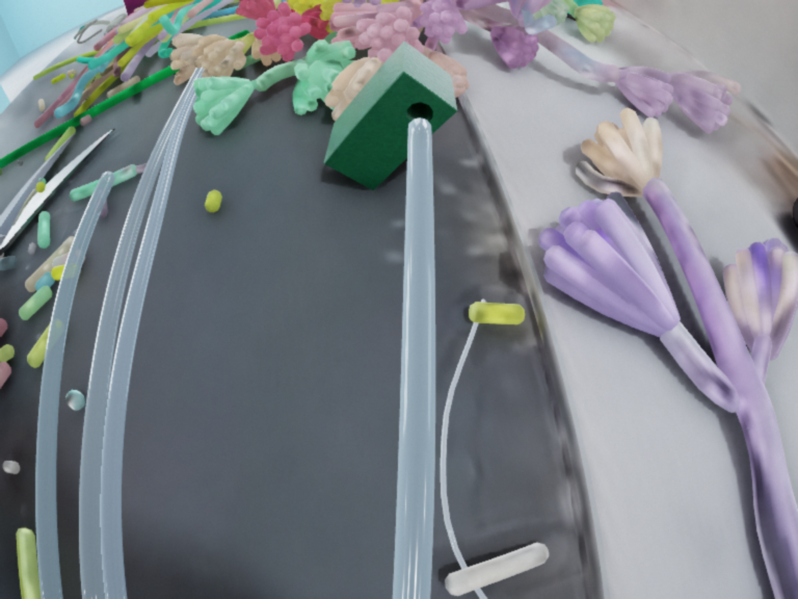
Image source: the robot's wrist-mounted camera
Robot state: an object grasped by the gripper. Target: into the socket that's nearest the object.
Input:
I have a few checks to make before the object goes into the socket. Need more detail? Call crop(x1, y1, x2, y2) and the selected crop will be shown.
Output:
crop(370, 70, 500, 200)
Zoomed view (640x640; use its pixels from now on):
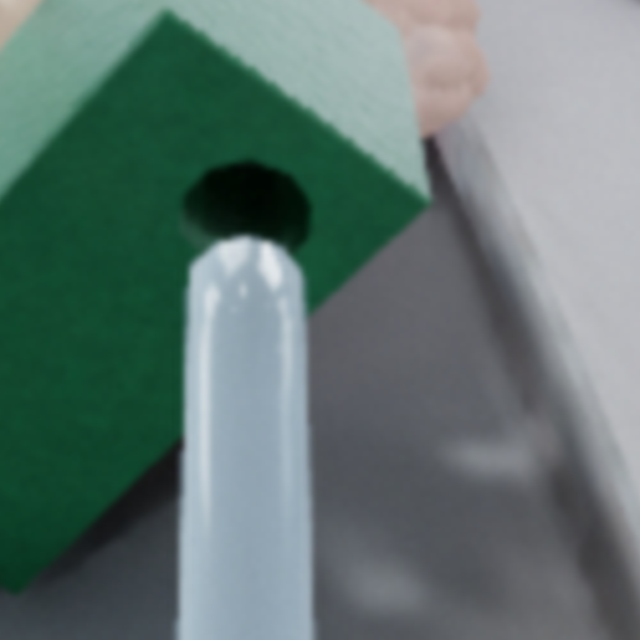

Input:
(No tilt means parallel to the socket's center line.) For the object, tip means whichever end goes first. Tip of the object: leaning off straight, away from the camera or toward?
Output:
Toward

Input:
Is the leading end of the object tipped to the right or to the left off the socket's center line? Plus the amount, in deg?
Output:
Right, 1 degree

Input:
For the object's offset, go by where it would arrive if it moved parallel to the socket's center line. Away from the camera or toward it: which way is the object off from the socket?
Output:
away

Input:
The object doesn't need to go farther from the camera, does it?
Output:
No, it doesn't.
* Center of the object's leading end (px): (245, 260)
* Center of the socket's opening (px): (246, 217)
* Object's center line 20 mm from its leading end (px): (246, 490)
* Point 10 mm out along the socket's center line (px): (249, 305)
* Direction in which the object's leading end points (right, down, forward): [0.03, -0.89, 0.45]
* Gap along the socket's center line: 4 mm
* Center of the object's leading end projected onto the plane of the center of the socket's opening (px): (244, 228)
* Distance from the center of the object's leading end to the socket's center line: 1 mm
